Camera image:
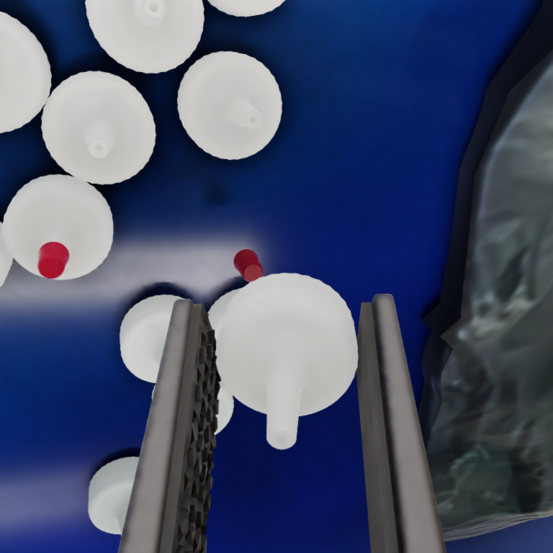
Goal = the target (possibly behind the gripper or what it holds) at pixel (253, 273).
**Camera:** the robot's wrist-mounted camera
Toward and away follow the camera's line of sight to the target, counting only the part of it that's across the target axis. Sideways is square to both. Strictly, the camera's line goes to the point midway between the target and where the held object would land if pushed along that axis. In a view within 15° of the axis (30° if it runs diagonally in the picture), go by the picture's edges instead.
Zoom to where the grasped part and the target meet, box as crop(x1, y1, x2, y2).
crop(190, 220, 400, 430)
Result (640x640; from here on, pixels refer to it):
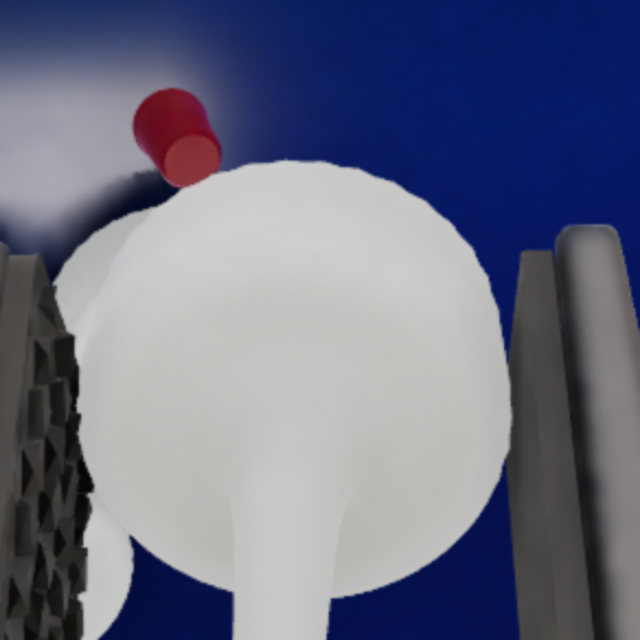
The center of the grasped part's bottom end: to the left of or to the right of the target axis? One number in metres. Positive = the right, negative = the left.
-0.0002
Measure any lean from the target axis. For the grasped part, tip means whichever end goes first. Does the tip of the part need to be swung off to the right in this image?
No.
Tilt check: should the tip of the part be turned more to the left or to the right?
left
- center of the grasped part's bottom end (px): (296, 340)
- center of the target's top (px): (191, 160)
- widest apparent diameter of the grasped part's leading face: 402 px
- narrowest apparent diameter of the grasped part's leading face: 344 px
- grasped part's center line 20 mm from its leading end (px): (288, 492)
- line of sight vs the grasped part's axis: 32 deg
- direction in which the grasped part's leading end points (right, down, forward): [0.05, -0.43, 0.90]
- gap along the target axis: 0.0365 m
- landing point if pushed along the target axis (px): (188, 159)
